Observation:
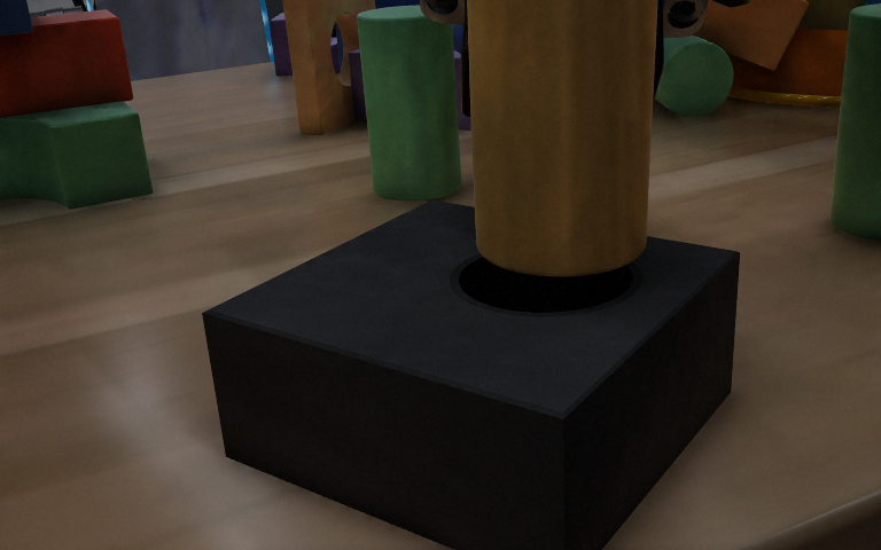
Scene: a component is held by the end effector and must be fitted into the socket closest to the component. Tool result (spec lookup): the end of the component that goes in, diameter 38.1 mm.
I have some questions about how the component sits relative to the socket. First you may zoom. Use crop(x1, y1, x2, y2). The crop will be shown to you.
crop(350, 0, 840, 490)
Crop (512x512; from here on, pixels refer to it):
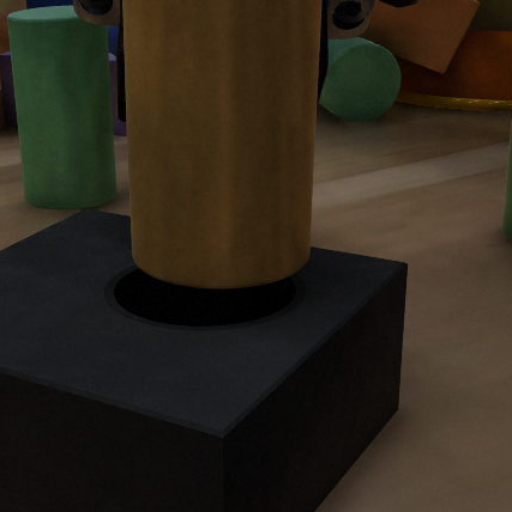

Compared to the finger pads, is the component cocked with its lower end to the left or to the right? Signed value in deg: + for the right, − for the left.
5

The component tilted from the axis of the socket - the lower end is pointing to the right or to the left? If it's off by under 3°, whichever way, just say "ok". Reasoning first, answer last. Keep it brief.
Lower end at (220, 255)
50 mm back along its center line: (219, 19)
If it were straight, that would be at (217, 19)
The difference has a component of 1.8 px to the right
At about 5.13 px/mm, that's 1.8 / 5.13 = 0.4 mm
Its back end leans asin(0.4 / 50) = 0° that way
Final answer: ok

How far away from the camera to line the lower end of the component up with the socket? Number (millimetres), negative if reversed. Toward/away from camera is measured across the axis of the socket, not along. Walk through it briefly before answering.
Lower end at (220, 255), socket at (204, 288)
Gap along the axis ≈ 6.6 mm
Pushed straight in, it lands at (220, 284)
Its miss has a component of 4.3 px further from the camera
Scale that way ≈ 1.78 px/mm
Offset = 4.3 / 1.78 = 2.4 mm
Final answer: -2.4
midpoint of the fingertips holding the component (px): (217, 100)
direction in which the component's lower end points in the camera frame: [0.05, 0.92, 0.40]
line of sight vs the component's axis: 68°
